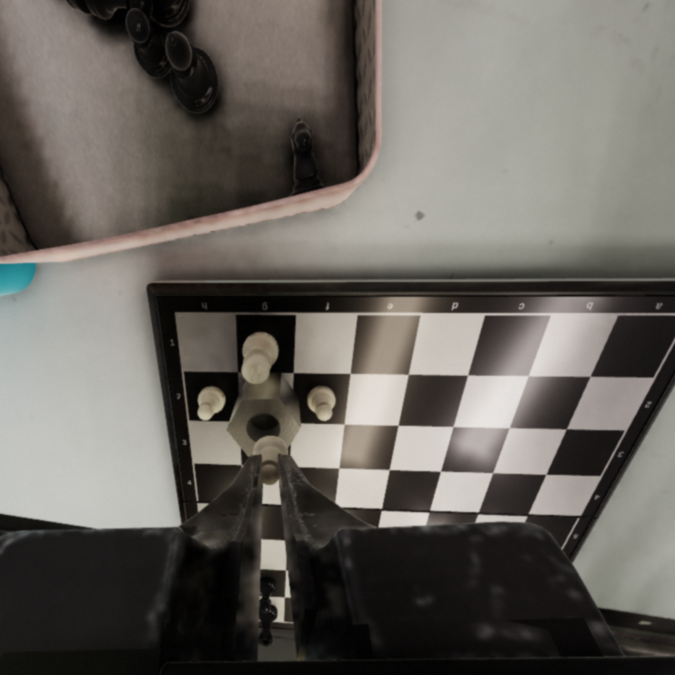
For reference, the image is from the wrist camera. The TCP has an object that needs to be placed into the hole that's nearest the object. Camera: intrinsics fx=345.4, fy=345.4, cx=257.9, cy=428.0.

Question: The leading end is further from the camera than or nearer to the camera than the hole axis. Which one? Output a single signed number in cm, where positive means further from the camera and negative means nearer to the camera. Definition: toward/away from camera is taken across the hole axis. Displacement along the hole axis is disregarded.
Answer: 0.38

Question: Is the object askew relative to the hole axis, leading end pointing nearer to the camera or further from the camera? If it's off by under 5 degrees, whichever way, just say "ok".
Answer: ok

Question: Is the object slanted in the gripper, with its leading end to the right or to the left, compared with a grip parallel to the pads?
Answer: right

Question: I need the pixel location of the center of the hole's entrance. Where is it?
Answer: [263, 428]

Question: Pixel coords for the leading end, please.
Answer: [270, 450]

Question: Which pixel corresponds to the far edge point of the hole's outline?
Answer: [261, 443]

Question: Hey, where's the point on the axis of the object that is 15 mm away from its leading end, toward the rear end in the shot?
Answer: [269, 467]

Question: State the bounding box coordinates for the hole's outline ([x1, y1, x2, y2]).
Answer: [246, 413, 280, 443]

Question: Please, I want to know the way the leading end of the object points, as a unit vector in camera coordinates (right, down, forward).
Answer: [0.07, -0.44, 0.90]

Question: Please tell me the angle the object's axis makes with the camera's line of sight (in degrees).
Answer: 30

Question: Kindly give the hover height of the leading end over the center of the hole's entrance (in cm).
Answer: 1.34

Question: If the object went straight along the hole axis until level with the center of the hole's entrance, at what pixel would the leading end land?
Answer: [271, 436]

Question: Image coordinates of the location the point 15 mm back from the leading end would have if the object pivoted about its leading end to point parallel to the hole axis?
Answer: [269, 468]

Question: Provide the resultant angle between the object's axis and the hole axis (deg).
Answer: 1
